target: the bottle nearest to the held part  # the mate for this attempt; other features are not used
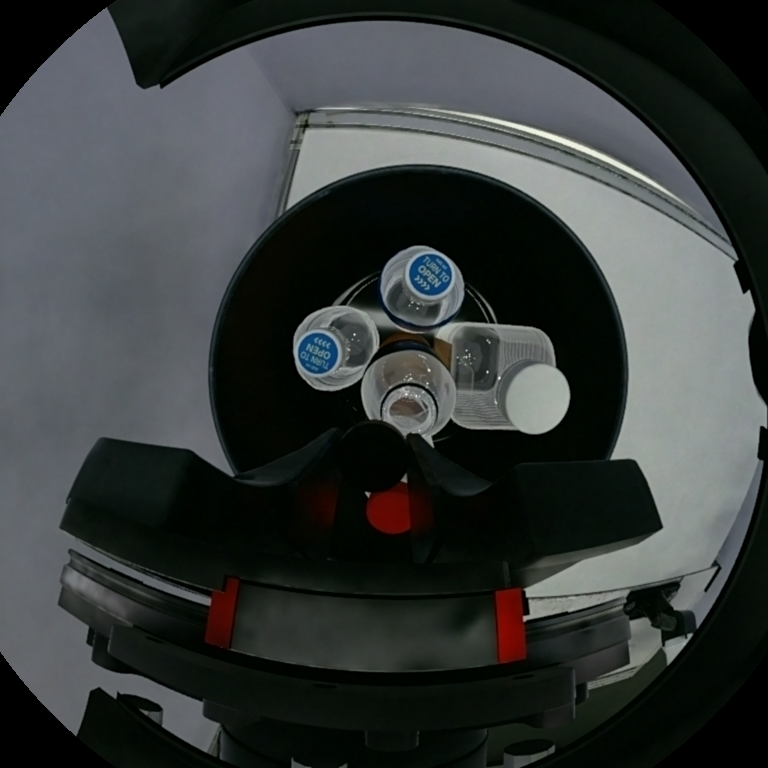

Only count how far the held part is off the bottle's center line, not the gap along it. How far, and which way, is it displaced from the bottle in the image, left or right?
14.0 mm left
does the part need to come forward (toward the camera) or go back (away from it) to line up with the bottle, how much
forward, 11.9 mm
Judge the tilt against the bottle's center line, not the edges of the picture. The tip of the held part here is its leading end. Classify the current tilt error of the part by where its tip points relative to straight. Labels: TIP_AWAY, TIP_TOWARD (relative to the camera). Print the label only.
TIP_AWAY
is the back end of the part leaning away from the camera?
no
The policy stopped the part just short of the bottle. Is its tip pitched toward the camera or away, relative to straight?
Its tip is pitched away from the camera.
